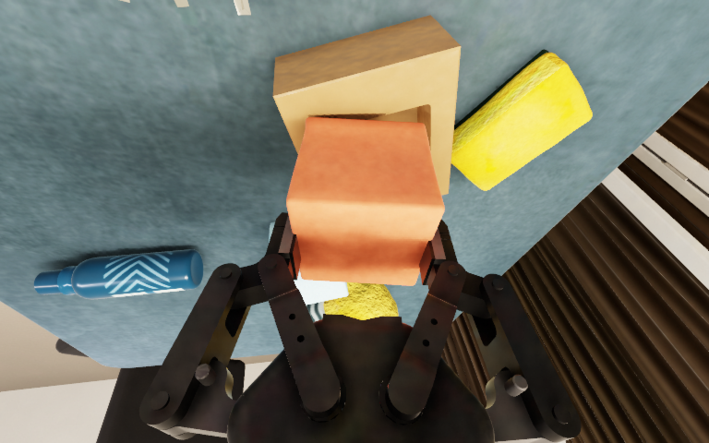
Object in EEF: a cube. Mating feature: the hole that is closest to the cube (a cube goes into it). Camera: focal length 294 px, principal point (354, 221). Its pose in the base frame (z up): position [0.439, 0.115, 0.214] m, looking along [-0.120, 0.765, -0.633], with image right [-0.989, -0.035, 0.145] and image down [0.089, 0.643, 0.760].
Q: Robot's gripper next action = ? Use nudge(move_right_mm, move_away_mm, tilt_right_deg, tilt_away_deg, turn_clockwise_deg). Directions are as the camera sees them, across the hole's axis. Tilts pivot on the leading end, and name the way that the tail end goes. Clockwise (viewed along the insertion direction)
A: nudge(11.8, 9.5, 9, 3, -13)
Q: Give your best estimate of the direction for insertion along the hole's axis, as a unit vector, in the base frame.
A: [0.00, 0.00, -1.00]
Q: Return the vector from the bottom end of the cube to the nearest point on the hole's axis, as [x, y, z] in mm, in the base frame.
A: [-14.0, 5.7, 0.0]
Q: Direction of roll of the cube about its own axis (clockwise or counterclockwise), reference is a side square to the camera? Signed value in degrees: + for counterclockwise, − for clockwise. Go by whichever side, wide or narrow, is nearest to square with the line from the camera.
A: -3
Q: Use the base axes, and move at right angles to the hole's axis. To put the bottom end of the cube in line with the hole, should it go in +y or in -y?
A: +y
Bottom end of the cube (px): (362, 165)
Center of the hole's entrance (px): (379, 163)
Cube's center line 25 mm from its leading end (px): (361, 191)
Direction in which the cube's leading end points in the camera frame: [0.02, -0.76, 0.65]
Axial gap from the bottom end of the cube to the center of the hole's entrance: 7.5 mm
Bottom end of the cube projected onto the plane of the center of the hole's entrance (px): (360, 158)
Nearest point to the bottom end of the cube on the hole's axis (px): (381, 170)
